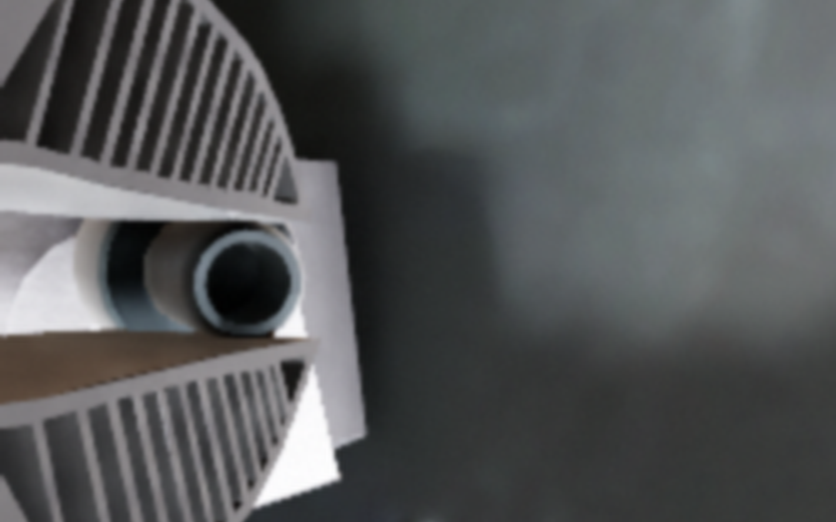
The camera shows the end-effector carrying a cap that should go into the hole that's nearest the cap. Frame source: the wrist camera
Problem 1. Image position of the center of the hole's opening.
(128, 341)
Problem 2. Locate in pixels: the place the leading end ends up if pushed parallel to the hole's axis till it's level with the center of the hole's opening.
(155, 261)
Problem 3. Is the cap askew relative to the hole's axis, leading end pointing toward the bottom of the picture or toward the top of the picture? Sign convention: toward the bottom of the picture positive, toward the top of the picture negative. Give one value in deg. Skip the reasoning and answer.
-4
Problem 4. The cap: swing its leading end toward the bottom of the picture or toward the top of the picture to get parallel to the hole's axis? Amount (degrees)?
4° down
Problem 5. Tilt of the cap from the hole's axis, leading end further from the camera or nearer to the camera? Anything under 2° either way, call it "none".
further
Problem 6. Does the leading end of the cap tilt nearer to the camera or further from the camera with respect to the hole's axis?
further
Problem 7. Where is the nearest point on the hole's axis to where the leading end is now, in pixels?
(143, 342)
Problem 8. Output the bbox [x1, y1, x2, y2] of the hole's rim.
[6, 223, 241, 458]
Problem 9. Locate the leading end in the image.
(170, 261)
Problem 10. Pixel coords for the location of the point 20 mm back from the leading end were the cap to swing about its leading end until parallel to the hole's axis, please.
(248, 261)
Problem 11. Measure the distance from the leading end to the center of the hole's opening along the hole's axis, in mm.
4.2
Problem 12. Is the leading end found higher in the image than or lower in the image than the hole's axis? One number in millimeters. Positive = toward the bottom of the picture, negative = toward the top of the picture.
-8.8
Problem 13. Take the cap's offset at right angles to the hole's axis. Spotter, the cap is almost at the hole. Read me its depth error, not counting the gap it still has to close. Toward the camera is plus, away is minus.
-2.5 mm
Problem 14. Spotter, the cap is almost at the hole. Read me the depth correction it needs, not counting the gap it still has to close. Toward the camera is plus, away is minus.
+2.5 mm
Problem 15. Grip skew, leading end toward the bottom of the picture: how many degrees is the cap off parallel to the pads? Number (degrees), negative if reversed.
-4
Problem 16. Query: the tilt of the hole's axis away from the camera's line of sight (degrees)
20
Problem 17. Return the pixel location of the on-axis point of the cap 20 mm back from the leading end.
(218, 274)
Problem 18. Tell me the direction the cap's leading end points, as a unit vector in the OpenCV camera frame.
[-0.54, -0.07, 0.84]
